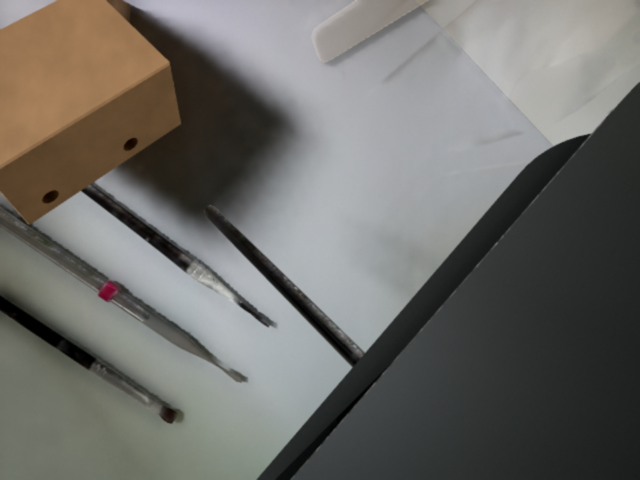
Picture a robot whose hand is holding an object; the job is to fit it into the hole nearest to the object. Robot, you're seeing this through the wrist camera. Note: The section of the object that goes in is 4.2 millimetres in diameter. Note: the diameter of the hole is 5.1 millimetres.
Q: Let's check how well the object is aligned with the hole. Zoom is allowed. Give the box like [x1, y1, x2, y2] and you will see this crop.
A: [40, 80, 250, 290]
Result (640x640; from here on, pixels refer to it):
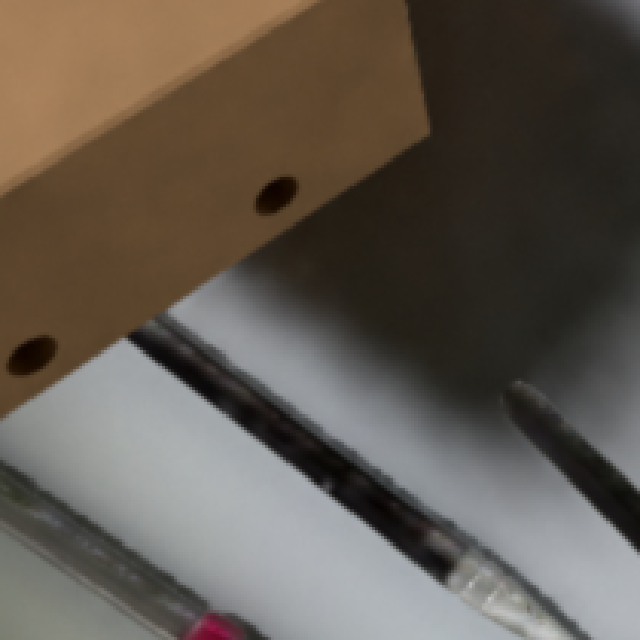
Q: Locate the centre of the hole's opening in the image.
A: (276, 196)
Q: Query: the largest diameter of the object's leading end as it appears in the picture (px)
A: 38 px
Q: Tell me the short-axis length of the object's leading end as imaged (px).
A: 21 px
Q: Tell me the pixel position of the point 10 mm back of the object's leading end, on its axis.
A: (573, 455)
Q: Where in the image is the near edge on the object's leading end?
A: (501, 383)
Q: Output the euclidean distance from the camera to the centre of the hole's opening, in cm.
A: 18.1 cm
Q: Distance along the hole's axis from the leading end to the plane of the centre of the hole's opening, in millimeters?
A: 34.6 mm
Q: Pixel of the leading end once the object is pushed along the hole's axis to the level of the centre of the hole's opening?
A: (281, 156)
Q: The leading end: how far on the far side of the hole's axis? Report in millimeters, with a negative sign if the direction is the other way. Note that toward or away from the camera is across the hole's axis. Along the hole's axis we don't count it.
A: -4.6
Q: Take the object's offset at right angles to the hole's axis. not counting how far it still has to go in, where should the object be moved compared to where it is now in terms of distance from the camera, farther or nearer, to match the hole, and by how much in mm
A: farther, 4.6 mm
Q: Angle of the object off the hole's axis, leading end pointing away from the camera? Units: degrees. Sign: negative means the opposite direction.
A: 11
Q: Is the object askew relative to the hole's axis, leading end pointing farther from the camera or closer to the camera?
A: Farther
